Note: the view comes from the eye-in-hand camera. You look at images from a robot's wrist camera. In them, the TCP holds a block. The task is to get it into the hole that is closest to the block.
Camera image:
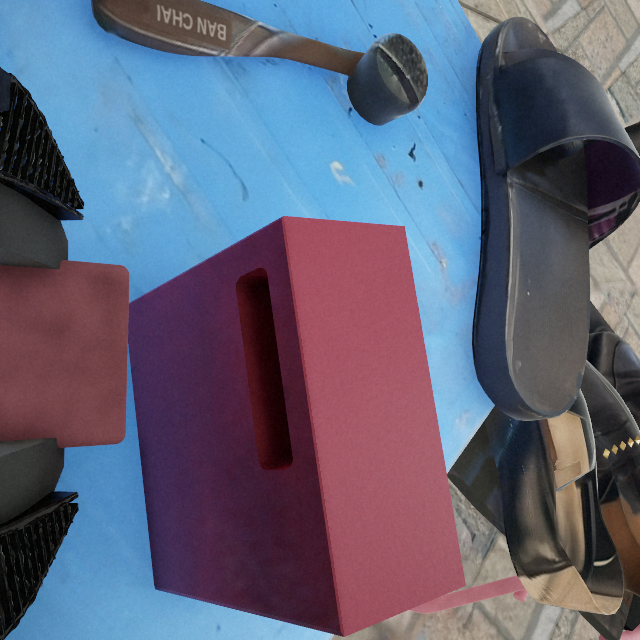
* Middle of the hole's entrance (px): [262, 368]
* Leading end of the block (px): [123, 354]
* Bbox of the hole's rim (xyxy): [234, 264, 294, 470]
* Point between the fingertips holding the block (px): [59, 353]
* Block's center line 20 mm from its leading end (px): [53, 353]
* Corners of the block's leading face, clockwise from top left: [119, 270], [132, 266], [128, 443], [114, 439]
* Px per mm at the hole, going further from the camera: 1.9
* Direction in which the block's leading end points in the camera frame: [0.81, 0.04, 0.58]
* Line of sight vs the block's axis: 70 deg
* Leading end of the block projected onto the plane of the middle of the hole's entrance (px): [208, 348]
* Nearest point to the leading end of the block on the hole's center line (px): [171, 376]

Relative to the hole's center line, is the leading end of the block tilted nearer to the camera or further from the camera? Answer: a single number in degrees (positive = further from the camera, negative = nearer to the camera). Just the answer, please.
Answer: -3

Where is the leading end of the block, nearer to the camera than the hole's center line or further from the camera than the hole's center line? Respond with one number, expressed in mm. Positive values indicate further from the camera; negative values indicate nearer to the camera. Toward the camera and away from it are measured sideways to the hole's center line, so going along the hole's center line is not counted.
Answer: 30.8

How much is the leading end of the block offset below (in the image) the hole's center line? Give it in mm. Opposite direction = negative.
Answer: -7.3

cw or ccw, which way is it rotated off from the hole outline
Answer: cw

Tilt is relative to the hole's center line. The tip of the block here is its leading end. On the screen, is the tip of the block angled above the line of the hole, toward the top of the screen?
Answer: No
